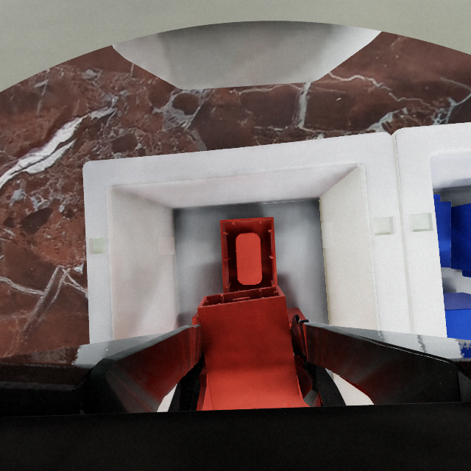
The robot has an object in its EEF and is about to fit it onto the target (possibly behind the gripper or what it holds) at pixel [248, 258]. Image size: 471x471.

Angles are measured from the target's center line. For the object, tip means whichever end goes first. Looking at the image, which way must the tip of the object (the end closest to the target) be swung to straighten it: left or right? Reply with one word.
right
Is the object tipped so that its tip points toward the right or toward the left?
Its tip points toward the left.
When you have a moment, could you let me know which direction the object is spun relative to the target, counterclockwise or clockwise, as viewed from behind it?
Counterclockwise
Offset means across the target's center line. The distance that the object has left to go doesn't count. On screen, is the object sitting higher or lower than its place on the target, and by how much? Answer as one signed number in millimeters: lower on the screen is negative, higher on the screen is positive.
-30.0 mm
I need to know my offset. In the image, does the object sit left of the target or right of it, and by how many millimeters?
Right of it, 1.1 mm
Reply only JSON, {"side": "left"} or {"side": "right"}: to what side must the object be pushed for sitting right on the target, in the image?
{"side": "left"}
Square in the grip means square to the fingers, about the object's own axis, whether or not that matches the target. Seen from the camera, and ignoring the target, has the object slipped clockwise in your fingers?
No
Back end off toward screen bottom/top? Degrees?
Toward screen bottom, 4°
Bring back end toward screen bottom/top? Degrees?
Toward screen top, 4°
